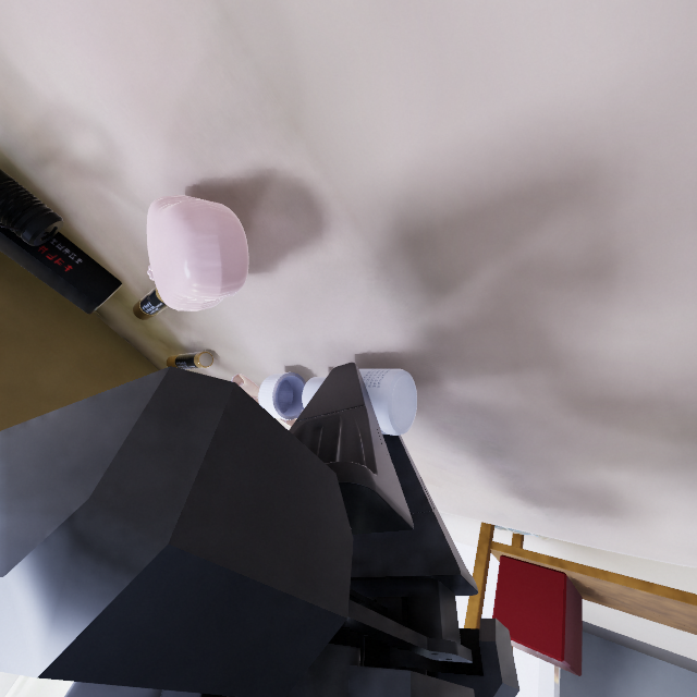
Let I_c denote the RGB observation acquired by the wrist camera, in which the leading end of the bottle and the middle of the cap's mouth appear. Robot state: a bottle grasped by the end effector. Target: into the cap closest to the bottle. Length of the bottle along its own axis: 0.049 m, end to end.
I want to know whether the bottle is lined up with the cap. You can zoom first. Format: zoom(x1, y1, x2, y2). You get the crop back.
zoom(190, 280, 420, 510)
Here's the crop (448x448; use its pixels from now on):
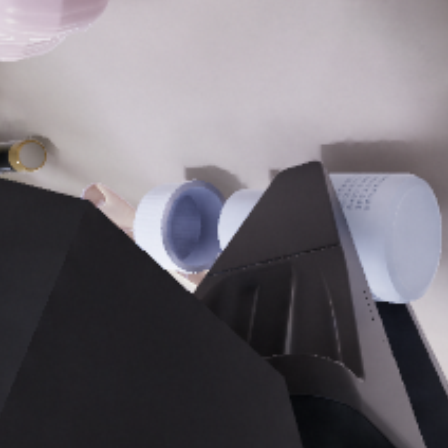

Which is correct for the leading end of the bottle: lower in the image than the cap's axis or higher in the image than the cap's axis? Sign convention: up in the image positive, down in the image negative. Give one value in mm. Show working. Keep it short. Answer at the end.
Leading end at [244, 226], cap at [197, 226]
Gap along the axis ≈ 17.8 mm
Pushed straight in, it lands at [198, 226]
Its miss has a component of 0.2 px up in the image
Scale that way ≈ 3.77 px/mm
Offset = 0.2 / 3.77 = 0.1 mm
=> 0.1

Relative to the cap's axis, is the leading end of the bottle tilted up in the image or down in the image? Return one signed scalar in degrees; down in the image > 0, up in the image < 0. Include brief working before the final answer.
Leading end at [244, 226]
30 mm back along its center line: [344, 233]
If it were straight, that would be at [339, 228]
The difference has a component of 4.8 px down in the image
At about 4.53 px/mm, that's 4.8 / 4.53 = 1.1 mm
Its tail end leans asin(1.1 / 30) = 2° that way, so its leading end points up in the image
=> -2

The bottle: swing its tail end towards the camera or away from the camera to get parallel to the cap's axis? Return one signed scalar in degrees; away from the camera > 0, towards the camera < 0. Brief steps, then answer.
If it were straight, the bottle would be seen about 45° from end-on
It's seen about 48° from end-on
Its tail end leans 48 - 45 = 3° away from the camera, so its leading end points towards the camera
=> -3

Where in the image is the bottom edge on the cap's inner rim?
[196, 266]

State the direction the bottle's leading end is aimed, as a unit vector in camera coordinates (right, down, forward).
[-0.80, 0.03, 0.59]

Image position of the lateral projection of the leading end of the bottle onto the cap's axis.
[244, 227]
